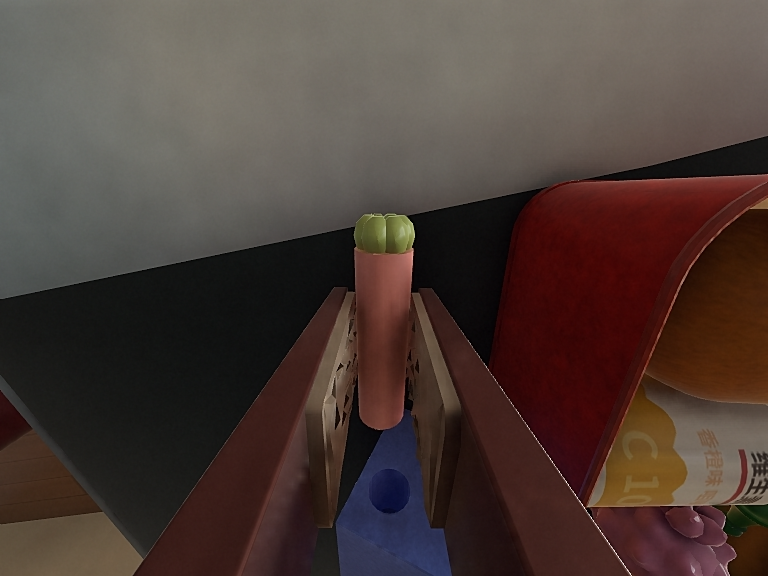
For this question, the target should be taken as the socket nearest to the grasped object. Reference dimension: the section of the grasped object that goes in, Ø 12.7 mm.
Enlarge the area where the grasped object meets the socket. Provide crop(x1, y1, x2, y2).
crop(200, 256, 520, 576)
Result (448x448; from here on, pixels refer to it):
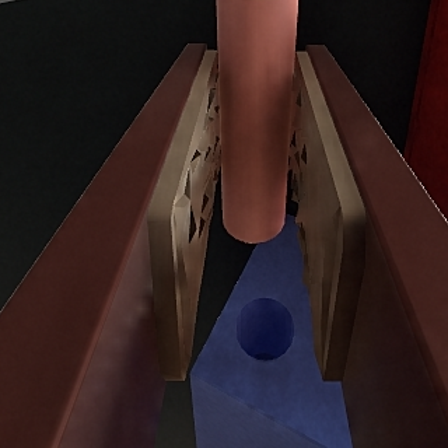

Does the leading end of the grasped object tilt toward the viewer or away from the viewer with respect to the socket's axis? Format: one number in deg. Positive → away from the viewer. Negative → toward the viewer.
0

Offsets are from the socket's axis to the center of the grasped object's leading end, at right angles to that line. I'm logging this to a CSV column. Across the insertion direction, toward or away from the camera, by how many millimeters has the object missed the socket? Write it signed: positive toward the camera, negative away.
1.3

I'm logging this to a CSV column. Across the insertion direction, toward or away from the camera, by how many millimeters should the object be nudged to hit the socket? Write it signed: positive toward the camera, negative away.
-1.3

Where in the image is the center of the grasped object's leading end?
x=253, y=222

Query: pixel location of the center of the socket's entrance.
x=264, y=326

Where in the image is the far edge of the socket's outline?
x=264, y=297

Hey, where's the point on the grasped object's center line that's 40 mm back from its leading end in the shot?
x=256, y=37

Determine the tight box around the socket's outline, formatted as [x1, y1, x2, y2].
[235, 297, 294, 360]

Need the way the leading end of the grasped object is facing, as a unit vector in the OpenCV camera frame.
[-0.02, 0.94, 0.34]

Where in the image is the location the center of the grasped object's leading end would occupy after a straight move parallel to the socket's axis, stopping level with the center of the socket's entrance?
x=253, y=332

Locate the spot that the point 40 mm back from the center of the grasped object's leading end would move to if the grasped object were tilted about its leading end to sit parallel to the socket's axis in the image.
x=253, y=37
